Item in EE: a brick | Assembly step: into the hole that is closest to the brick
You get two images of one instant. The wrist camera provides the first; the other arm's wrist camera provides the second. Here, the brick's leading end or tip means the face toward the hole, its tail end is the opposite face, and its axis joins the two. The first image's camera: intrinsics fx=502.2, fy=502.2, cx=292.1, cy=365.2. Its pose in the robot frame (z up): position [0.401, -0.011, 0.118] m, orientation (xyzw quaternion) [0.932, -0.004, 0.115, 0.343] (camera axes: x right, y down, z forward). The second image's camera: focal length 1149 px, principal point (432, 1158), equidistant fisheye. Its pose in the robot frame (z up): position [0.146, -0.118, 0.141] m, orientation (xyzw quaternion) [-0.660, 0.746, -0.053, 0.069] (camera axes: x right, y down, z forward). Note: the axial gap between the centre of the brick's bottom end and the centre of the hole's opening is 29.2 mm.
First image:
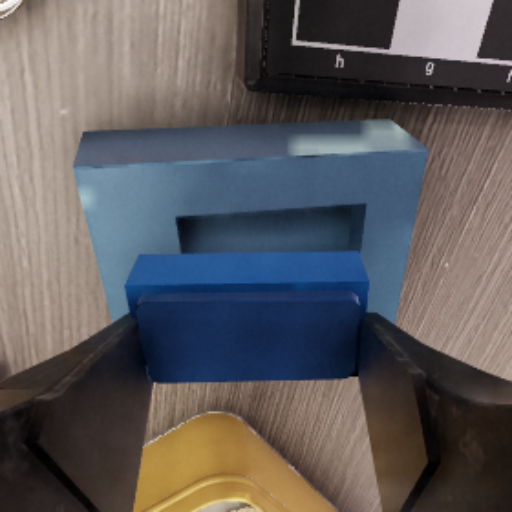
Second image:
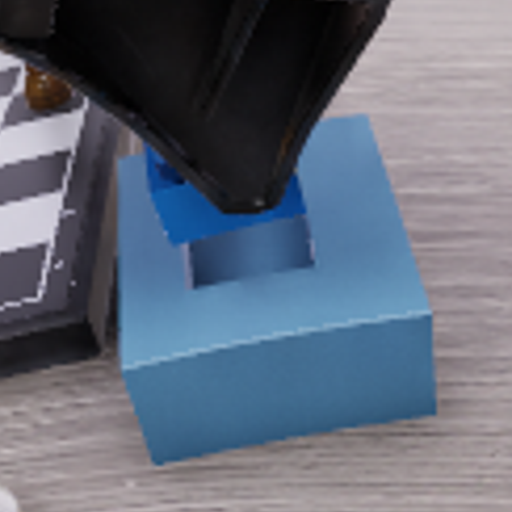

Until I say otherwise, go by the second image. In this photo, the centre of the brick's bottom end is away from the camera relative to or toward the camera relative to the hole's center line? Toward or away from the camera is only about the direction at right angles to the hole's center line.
toward

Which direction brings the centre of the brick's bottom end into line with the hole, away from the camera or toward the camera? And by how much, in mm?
13 mm away

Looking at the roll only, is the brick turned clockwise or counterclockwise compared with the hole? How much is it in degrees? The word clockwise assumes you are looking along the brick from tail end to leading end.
0.4° counterclockwise

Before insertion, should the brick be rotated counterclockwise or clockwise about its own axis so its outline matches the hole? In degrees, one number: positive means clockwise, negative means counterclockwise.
0.4

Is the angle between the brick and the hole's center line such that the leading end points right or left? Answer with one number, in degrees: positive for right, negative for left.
4.4

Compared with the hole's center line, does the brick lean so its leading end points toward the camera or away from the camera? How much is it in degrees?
10.0° away

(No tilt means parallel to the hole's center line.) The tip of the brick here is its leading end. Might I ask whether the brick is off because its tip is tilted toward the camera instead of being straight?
No
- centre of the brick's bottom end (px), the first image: (251, 300)
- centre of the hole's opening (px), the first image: (274, 254)
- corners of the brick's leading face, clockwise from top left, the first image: (138, 253), (359, 250), (351, 341), (155, 345)
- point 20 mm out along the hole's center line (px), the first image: (286, 283)
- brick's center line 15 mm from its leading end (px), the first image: (250, 326)
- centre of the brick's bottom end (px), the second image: (225, 151)
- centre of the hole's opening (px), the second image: (242, 214)
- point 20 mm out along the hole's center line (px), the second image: (230, 157)
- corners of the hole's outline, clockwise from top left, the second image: (177, 173), (292, 151), (317, 265), (185, 290)
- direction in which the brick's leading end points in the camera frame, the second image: [0.07, -0.02, 1.00]
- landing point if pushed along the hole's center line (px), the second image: (242, 238)
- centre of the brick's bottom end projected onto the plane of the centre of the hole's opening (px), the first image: (238, 255)
